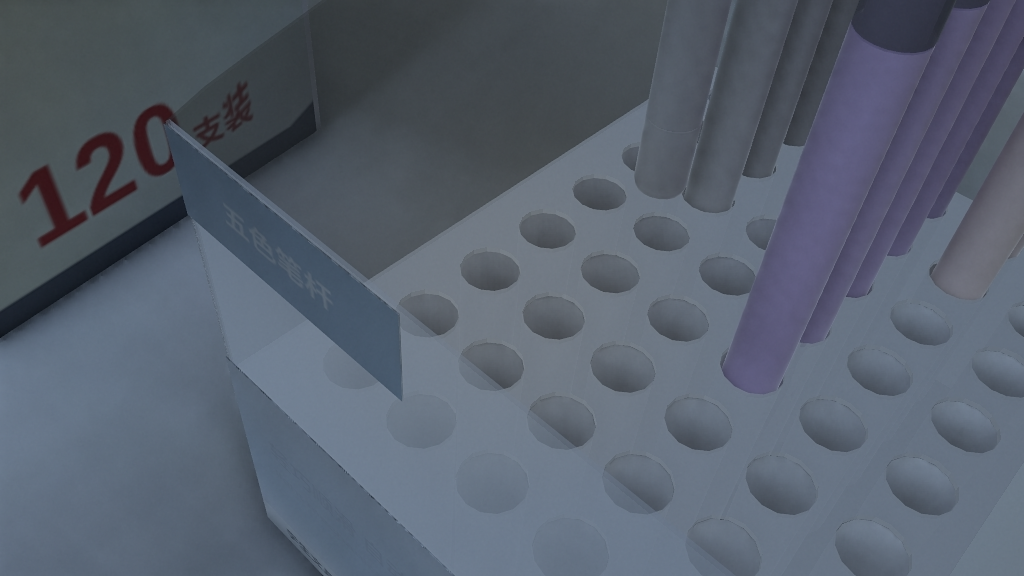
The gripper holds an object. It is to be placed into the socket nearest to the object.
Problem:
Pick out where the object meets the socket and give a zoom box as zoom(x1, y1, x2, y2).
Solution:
zoom(550, 20, 810, 280)
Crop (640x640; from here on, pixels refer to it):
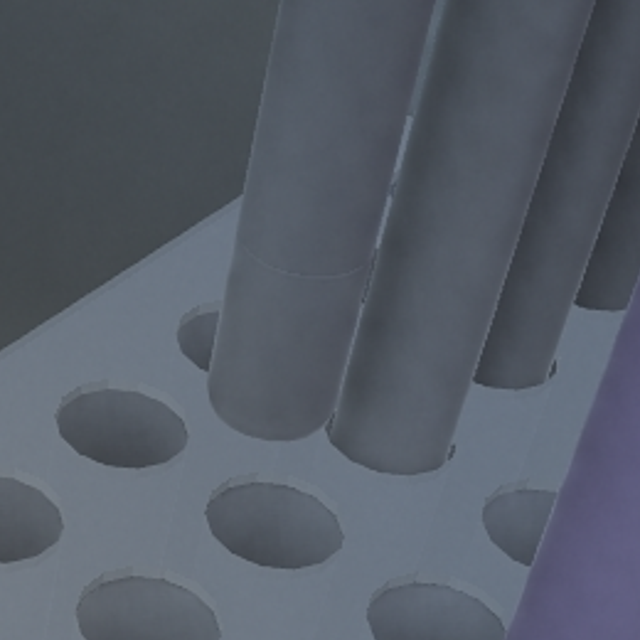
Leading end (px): (267, 410)
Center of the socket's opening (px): (275, 519)
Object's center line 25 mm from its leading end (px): (343, 65)
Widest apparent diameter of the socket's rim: 142 px
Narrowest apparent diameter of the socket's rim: 94 px
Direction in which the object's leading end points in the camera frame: [-0.07, 0.72, 0.69]
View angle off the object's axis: 54°
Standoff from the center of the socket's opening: 9.6 mm
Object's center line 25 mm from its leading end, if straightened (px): (345, 78)
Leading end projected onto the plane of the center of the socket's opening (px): (243, 516)

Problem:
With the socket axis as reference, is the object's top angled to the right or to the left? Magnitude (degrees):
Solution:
Left, 1°

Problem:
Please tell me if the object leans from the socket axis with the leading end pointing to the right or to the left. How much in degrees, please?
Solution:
Right, 1°

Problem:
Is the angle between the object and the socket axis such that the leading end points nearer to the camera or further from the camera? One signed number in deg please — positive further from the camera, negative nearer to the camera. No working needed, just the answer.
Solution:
-3

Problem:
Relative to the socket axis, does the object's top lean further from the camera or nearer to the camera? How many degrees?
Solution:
Further, 3°

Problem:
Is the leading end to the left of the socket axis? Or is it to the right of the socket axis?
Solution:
Left

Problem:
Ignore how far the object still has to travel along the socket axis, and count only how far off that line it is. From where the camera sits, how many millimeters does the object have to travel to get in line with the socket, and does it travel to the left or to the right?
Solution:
2.2 mm, to the right
